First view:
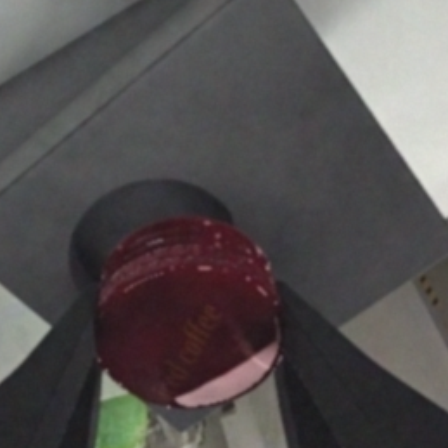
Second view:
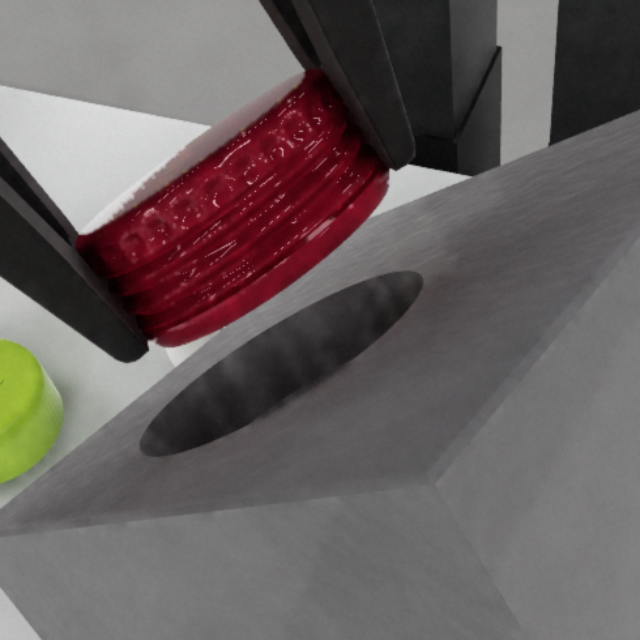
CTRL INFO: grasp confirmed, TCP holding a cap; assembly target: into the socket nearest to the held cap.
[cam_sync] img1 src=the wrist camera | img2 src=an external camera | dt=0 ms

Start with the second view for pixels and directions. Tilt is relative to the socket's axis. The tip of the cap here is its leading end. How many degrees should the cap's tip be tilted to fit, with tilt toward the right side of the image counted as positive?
-5°

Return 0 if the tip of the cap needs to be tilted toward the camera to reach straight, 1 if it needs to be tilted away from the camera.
0

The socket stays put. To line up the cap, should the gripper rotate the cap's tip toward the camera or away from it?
Rotate the tip 3° toward the camera.

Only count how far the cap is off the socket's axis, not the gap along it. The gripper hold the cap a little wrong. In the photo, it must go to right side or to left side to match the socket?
Left side

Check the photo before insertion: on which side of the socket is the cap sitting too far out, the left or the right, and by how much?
The right, 6 mm
